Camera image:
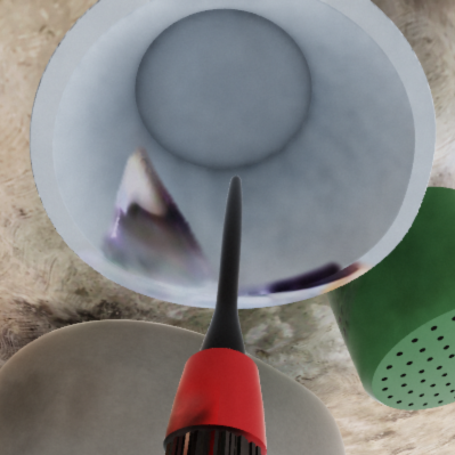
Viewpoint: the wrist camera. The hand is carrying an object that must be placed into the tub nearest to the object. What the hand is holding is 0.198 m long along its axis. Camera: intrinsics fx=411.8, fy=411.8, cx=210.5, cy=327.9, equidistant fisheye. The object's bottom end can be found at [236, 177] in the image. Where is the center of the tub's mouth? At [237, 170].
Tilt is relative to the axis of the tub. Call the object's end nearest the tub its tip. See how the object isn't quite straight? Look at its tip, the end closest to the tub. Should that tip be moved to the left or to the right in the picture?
Left

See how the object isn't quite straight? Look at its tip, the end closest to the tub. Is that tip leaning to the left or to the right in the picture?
Right

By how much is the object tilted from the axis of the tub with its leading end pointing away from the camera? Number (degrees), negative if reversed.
+6

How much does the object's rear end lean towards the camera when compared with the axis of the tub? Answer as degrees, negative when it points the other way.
+6

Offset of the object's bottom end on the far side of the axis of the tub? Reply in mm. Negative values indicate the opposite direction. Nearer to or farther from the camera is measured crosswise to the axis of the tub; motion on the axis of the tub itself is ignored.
-0.7

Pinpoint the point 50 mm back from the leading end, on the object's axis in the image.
[232, 224]

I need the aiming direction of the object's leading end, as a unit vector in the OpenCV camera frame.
[0.08, -0.70, 0.71]
